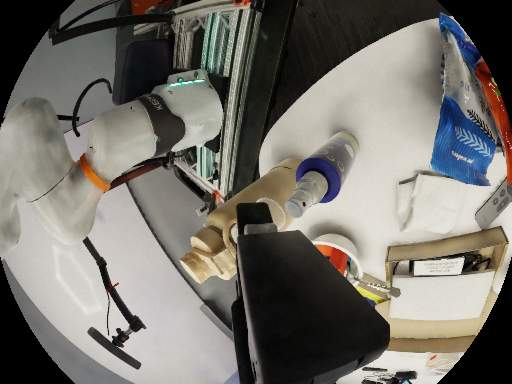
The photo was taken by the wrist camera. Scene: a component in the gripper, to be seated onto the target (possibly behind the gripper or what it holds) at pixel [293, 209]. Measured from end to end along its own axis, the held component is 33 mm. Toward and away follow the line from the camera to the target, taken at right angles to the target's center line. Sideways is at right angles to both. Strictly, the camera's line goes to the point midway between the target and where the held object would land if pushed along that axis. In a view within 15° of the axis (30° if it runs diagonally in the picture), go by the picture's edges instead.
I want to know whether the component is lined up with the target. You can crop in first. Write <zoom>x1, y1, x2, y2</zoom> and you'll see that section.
<zoom>230, 150, 330, 250</zoom>
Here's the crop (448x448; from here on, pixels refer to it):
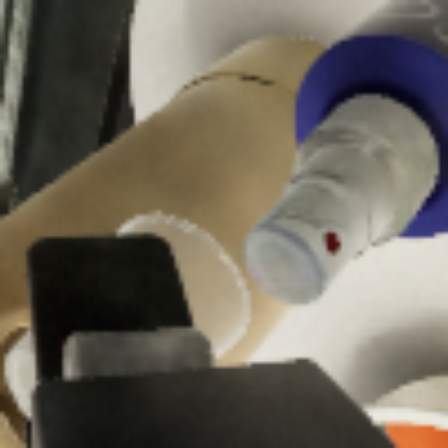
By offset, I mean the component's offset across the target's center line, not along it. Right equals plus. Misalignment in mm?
-11.0 mm
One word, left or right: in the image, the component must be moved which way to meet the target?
right
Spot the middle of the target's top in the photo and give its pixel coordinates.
x=283, y=267
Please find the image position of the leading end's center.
x=180, y=283
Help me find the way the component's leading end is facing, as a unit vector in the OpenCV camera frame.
[0.60, -0.47, 0.65]
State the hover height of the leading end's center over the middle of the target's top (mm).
16.9 mm
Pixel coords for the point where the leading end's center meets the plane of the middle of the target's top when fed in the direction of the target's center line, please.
x=232, y=233
